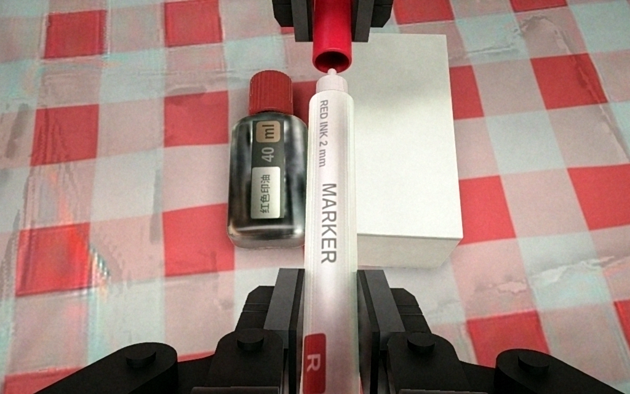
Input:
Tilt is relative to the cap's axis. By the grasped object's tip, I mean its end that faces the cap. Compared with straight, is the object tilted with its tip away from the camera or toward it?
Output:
It's tilted with its tip away from the camera.

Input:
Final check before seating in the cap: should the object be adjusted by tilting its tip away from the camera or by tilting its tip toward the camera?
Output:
It should be adjusted by tilting its tip 4.8° toward the camera.

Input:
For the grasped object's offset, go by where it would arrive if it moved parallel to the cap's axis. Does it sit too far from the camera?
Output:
No.

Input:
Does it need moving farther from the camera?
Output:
Yes.

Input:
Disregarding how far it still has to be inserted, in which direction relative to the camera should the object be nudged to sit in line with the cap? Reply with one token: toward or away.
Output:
away
